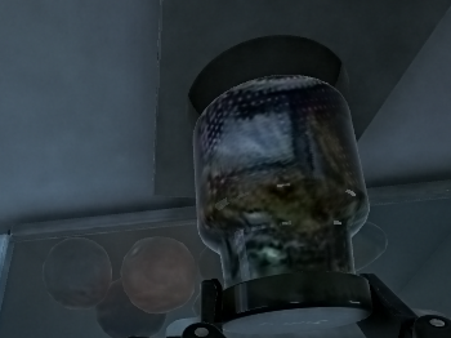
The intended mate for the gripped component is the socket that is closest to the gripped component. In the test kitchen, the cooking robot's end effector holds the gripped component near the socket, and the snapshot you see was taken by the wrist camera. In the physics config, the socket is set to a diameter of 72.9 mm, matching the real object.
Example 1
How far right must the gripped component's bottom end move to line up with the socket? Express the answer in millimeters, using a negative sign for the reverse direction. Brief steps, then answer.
Leading end at (268, 128), socket at (265, 110)
Gap along the axis ≈ 5.8 mm
Pushed straight in, it lands at (267, 118)
Its miss has a component of 0.3 px right
Scale that way ≈ 2.22 px/mm
Offset = 0.3 / 2.22 = 0.1 mm
Answer: -0.1
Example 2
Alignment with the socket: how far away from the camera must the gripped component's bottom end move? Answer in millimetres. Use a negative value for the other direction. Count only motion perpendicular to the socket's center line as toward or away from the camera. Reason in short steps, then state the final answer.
Leading end at (268, 128), socket at (265, 110)
Gap along the axis ≈ 5.8 mm
Pushed straight in, it lands at (267, 118)
Its miss has a component of 8.4 px away from the camera
Scale that way ≈ 1.61 px/mm
Offset = 8.4 / 1.61 = 5.2 mm
Answer: -5.2
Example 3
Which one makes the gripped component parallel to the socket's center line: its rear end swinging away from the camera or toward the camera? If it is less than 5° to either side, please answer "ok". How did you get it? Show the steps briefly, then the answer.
If it were straight, the gripped component would be seen about 47° from end-on
It's seen about 54° from end-on
Its rear end leans 54 - 47 = 7° away from the camera, so its leading end points toward the camera
Answer: Toward
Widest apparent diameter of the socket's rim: 167 px
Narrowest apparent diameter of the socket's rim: 123 px
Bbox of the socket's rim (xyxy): [186, 35, 349, 162]
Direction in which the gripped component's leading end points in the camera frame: [-0.05, -0.95, 0.32]
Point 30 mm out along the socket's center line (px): (272, 162)
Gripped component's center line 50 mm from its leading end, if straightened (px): (280, 221)
